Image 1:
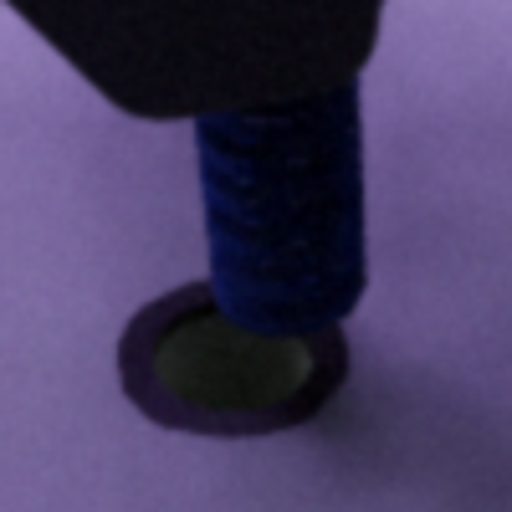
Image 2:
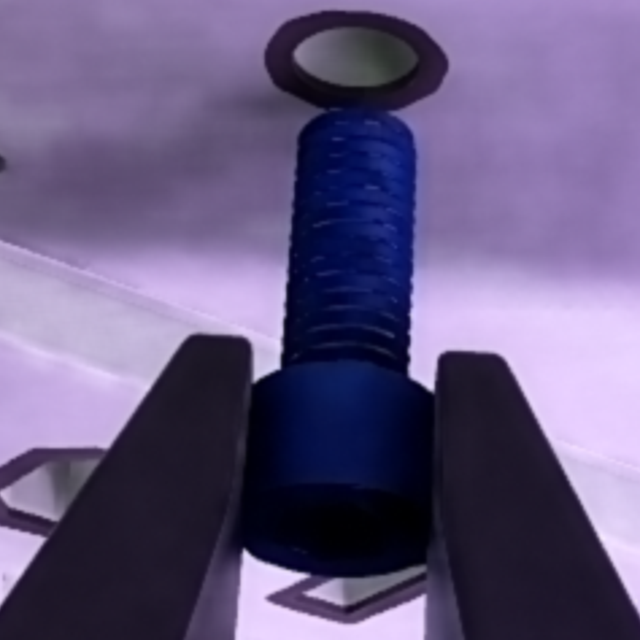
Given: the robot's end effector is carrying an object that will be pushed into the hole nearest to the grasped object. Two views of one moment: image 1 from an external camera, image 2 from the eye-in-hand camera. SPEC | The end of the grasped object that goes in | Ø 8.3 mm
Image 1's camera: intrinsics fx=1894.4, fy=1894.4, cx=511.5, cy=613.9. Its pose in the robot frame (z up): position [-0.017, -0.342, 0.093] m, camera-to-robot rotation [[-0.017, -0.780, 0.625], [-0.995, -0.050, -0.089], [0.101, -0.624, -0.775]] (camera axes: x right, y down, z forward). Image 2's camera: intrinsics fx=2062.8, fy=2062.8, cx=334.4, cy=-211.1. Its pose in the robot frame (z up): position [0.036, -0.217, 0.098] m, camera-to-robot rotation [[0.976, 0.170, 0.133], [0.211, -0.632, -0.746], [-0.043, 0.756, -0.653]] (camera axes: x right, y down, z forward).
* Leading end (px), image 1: (290, 287)
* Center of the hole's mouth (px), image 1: (232, 354)
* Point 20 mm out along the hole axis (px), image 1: (227, 46)
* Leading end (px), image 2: (357, 142)
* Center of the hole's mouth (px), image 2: (355, 63)
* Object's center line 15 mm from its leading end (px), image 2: (346, 336)
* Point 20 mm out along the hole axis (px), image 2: (344, 330)
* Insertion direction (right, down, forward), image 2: [0.04, -0.76, 0.65]
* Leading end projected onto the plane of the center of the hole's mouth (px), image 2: (359, 88)
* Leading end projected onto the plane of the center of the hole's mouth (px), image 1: (289, 345)
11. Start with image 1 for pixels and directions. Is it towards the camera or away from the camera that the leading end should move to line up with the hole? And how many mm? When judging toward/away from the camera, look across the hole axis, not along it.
0.8 mm towards
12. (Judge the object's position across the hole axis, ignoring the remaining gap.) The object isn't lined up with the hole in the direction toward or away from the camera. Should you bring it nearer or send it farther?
Nearer
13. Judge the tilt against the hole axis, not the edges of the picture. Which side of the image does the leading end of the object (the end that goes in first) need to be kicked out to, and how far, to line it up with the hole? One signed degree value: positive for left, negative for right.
4°
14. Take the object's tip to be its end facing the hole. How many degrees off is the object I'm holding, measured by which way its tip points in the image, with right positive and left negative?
4°
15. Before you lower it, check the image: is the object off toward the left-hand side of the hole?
No
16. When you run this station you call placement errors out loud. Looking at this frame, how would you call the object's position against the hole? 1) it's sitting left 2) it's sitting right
2
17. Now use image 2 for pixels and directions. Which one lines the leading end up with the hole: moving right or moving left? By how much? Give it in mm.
0.4 mm left
